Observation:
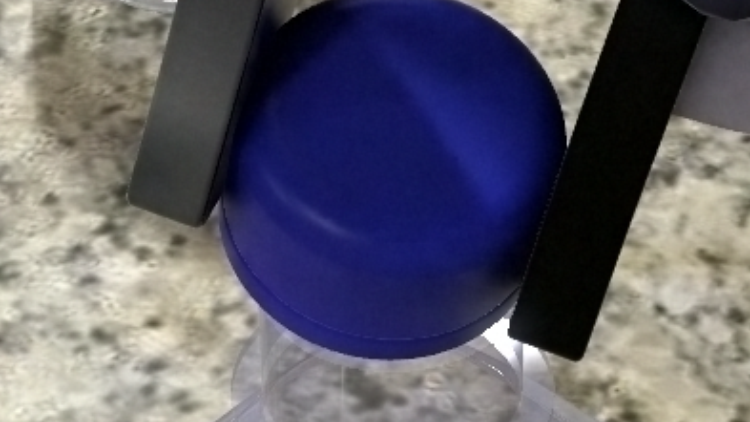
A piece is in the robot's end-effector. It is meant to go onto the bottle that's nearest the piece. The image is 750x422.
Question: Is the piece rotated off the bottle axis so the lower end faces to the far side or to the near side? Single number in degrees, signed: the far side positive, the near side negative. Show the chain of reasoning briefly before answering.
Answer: If it were straight, the piece would be seen about 49° from end-on
It's seen about 32° from end-on
Its tail end leans 49 - 32 = 17° to the near side, so its lower end points to the far side
Final answer: 17
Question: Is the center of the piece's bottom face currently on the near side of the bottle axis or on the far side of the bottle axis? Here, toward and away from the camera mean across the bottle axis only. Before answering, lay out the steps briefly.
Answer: Lower end at (379, 217), bottle at (390, 278)
Gap along the axis ≈ 6.9 mm
Pushed straight on, it lands at (379, 270)
Its miss has a component of 7.4 px to the far side
Scale that way ≈ 7.03 px/mm
Offset = 7.4 / 7.03 = 1.1 mm
Final answer: far side
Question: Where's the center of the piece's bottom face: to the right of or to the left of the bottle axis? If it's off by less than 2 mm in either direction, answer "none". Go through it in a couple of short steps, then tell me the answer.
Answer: Lower end at (379, 217), bottle at (390, 278)
Gap along the axis ≈ 6.9 mm
Pushed straight on, it lands at (379, 270)
Its miss has a component of 11.3 px left
Scale that way ≈ 10.41 px/mm
Offset = 11.3 / 10.41 = 1.1 mm
Final answer: none
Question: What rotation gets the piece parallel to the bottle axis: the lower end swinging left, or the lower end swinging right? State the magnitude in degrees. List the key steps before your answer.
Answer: Lower end at (379, 217)
10 mm back along its center line: (393, 161)
If it were straight, that would be at (378, 135)
The difference has a component of 15.1 px right
At about 10.93 px/mm, that's 15.1 / 10.93 = 1.4 mm
Its tail end leans asin(1.4 / 10) = 8° that way, so its lower end points left
Final answer: 8° right
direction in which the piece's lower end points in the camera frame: [-0.07, 0.52, 0.85]
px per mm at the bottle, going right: 10.4
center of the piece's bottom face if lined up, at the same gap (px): (390, 224)
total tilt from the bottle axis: 19°
